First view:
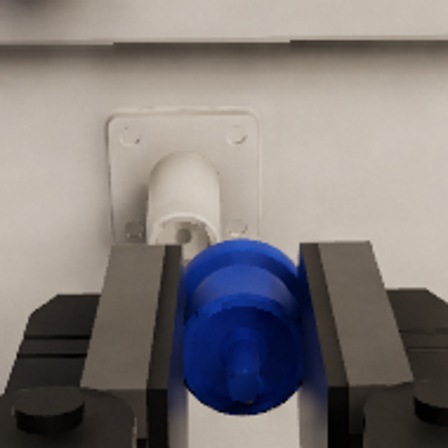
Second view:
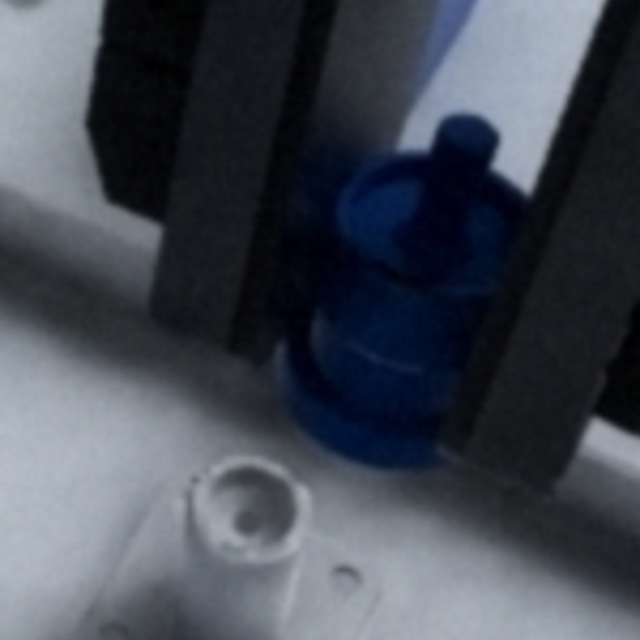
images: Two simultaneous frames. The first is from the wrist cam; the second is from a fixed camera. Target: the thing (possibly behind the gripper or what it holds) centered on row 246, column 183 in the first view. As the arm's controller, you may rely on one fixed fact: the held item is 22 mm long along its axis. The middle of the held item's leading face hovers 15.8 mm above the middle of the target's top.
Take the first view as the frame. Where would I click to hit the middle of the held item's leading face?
(241, 300)

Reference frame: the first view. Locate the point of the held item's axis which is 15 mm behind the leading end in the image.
(243, 358)

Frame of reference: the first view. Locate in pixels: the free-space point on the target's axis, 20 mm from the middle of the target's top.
(182, 345)

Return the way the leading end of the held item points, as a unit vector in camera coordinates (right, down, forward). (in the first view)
[-0.04, -0.33, 0.94]

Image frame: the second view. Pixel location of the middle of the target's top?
(250, 507)

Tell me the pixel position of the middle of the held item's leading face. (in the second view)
(385, 391)

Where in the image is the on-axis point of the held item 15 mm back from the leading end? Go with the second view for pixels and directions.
(441, 216)

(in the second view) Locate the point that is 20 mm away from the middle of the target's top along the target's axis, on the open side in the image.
(284, 343)

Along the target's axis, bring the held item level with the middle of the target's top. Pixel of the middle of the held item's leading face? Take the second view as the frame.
(350, 517)

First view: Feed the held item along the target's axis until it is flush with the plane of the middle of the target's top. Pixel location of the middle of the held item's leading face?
(237, 224)

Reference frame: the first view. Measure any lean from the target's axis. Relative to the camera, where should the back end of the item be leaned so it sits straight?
Away from the camera

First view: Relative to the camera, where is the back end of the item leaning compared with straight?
Toward the camera

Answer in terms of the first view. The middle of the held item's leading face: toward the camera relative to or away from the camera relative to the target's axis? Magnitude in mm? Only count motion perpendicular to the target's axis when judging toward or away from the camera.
2.6 mm toward

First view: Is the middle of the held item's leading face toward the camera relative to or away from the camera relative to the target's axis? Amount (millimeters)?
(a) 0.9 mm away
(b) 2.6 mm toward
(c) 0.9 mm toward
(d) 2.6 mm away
b

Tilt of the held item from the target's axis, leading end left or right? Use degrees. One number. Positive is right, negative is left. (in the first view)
0.5

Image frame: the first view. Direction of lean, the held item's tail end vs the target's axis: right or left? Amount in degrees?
0.5 degrees left

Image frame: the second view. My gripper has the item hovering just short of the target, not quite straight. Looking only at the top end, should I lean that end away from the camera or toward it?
Toward the camera.

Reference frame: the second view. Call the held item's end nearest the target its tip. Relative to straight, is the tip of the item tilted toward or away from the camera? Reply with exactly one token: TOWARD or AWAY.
TOWARD
